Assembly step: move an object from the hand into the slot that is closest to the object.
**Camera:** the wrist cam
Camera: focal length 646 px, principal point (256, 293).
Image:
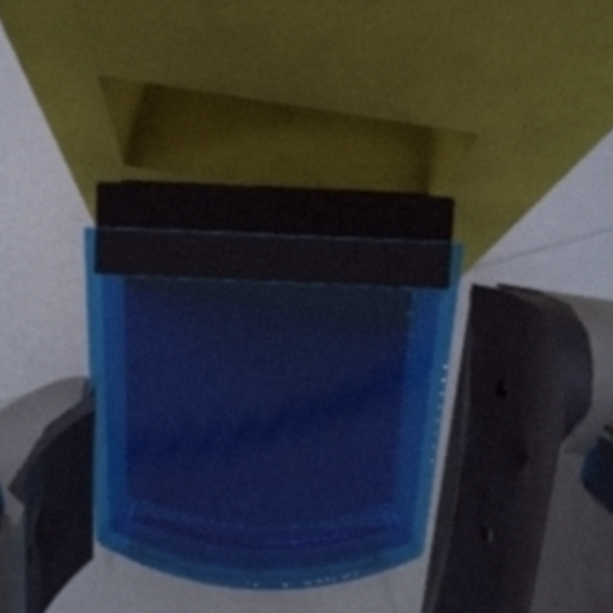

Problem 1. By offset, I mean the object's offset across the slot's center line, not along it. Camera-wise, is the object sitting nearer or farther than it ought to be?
nearer
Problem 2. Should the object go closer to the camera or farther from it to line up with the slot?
Farther
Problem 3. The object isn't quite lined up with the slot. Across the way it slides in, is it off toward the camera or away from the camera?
toward
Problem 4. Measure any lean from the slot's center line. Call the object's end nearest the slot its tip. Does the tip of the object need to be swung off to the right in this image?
Yes.
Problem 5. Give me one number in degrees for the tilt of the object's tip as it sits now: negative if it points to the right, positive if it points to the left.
+6°
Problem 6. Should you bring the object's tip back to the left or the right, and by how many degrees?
The right, 6°
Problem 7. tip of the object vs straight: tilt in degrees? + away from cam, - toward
-23°
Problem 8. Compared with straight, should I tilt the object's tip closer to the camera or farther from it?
Farther from the camera.
